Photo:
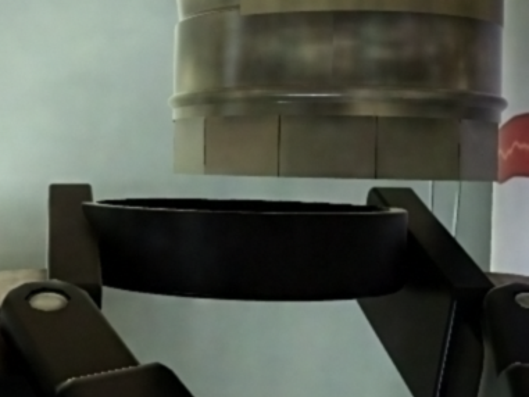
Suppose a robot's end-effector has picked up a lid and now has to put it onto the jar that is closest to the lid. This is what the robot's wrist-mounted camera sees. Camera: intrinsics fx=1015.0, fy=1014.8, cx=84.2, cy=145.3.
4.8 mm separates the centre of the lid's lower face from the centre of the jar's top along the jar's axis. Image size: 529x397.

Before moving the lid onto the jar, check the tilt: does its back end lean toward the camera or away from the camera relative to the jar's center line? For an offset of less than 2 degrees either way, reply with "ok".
ok
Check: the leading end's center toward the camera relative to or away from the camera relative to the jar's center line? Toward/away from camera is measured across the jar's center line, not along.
Away
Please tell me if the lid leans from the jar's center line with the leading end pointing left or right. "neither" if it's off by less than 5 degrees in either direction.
neither
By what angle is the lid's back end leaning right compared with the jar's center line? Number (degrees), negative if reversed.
0
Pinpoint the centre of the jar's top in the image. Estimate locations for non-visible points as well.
(330, 177)
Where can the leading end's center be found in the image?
(240, 204)
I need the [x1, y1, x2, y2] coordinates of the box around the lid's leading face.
[81, 198, 406, 214]
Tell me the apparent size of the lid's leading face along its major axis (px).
326 px
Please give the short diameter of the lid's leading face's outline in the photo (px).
14 px
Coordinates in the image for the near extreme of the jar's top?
(338, 178)
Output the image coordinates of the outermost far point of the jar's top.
(324, 176)
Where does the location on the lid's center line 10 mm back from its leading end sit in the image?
(239, 268)
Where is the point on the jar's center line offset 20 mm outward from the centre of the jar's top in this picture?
(327, 318)
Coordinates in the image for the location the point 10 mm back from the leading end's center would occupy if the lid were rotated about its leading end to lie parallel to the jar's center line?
(238, 268)
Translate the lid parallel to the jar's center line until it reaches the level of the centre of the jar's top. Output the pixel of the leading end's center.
(240, 174)
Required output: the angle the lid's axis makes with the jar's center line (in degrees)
0 degrees
